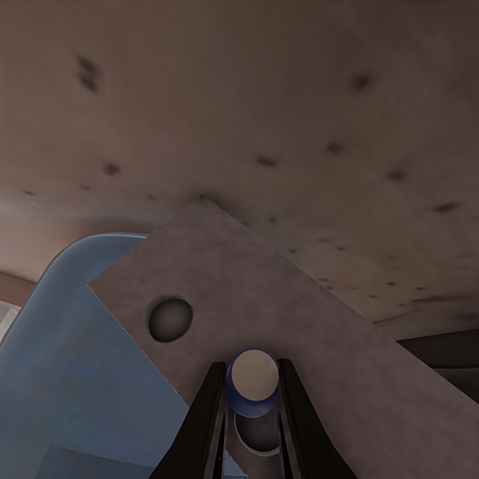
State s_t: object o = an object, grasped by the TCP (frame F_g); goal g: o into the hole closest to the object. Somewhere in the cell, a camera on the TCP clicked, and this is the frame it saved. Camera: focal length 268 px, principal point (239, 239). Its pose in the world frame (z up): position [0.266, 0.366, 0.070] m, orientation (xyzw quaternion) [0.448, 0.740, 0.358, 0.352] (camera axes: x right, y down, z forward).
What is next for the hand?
Swing the object's tail end 4 deg left and 10 deg down in the image, pivoting on its leading end. Shift the object 5.4 mm right and 11.0 mm down in the image. Then guide it straight in.
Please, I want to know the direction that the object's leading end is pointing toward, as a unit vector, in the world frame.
[0.92, 0.34, 0.18]
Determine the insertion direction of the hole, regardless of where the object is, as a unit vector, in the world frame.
[0.93, 0.36, 0.00]
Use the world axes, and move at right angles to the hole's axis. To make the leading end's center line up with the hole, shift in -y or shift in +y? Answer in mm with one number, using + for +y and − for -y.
7.0
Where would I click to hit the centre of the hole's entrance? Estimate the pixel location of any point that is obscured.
(264, 418)
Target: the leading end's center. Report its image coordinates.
(251, 385)
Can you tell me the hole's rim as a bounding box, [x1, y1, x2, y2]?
[234, 384, 294, 456]
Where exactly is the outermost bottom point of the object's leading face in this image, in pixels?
(252, 417)
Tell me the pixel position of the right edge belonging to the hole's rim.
(293, 418)
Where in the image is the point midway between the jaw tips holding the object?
(251, 370)
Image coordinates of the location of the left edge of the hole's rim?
(234, 418)
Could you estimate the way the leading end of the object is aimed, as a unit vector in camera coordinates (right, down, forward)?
[-0.05, 0.65, 0.76]
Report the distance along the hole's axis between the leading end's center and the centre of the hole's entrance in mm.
Unclear from nearly end-on: probably 10 to 24 mm. A side view would settle it.
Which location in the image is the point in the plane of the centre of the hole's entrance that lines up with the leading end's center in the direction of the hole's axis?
(249, 386)
